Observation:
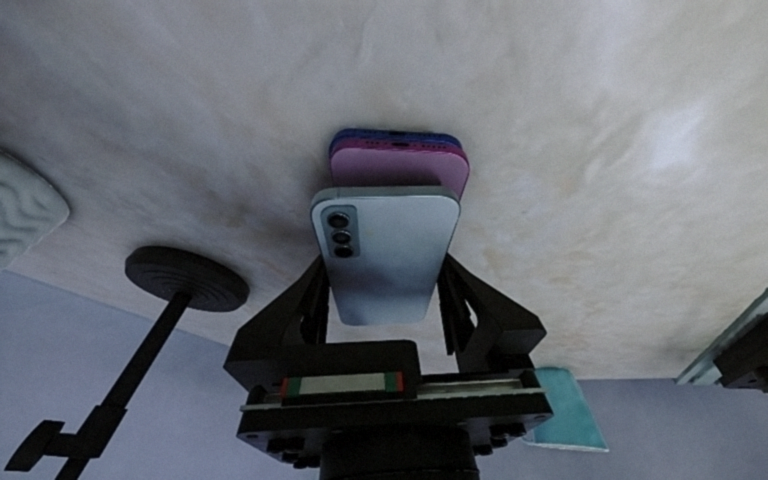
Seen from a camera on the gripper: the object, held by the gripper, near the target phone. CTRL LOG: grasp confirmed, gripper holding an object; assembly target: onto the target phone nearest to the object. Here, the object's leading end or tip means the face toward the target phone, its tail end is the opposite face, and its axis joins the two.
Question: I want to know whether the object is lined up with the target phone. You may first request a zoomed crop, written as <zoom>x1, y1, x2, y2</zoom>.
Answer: <zoom>180, 0, 530, 350</zoom>
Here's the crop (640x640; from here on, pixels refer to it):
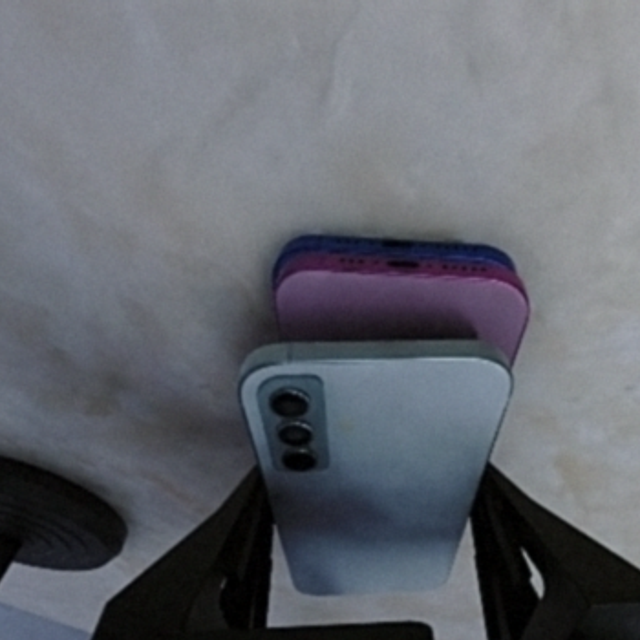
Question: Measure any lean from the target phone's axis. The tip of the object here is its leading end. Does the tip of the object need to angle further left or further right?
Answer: Further right
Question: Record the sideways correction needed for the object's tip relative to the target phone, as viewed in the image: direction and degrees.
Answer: Right, 8°
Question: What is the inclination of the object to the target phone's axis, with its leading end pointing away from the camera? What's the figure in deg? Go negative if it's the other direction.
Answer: 1
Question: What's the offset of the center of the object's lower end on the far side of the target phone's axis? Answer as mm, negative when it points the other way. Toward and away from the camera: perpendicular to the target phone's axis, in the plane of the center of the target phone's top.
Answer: 8.4
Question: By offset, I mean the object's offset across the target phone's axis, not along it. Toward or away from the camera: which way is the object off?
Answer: Away from the camera
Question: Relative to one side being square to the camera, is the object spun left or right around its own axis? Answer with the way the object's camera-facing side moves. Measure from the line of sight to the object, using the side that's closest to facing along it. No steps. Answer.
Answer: Right
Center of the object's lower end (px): [372, 498]
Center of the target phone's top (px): [388, 448]
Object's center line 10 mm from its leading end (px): [373, 522]
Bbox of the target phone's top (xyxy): [263, 263, 542, 544]
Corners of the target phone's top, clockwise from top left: [263, 263], [542, 280], [453, 544], [312, 532]
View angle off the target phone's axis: 52°
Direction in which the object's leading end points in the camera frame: [-0.05, -0.77, 0.64]
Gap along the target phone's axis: 17.4 mm
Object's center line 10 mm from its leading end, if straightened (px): [369, 522]
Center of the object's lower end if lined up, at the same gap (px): [385, 487]
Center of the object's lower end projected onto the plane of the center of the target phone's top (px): [376, 460]
